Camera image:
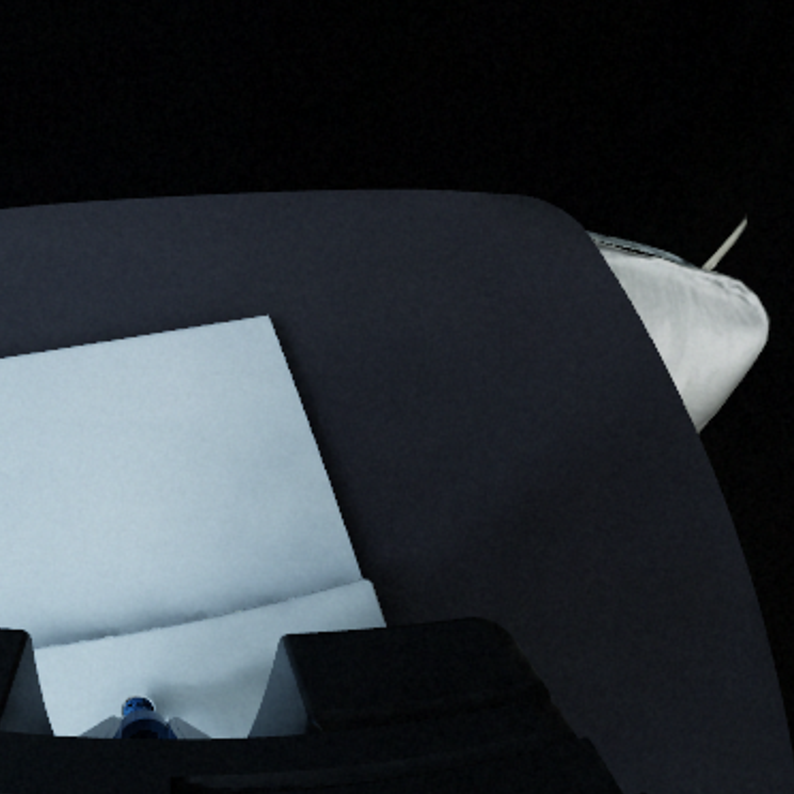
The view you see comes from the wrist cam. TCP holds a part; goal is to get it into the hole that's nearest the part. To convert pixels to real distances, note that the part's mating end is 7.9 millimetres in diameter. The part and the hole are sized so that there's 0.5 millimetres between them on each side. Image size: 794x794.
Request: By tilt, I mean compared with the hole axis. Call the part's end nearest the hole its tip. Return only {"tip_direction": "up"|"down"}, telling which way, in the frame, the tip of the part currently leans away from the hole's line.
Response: {"tip_direction": "up"}

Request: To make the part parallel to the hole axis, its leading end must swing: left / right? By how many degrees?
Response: 4 deg right
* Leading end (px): (138, 709)
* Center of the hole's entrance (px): (138, 710)
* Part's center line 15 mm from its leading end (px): (141, 726)
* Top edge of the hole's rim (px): (138, 695)
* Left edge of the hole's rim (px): (121, 710)
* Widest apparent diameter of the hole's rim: 33 px
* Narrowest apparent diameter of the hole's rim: 31 px
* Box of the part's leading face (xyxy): [123, 696, 153, 723]

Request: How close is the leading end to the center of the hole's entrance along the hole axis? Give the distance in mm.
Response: Unclear when looking along the axis: about 0 to 18 mm. A side view would help.
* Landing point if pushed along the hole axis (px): (139, 711)
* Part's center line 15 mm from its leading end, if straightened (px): (137, 705)
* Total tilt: 21 deg
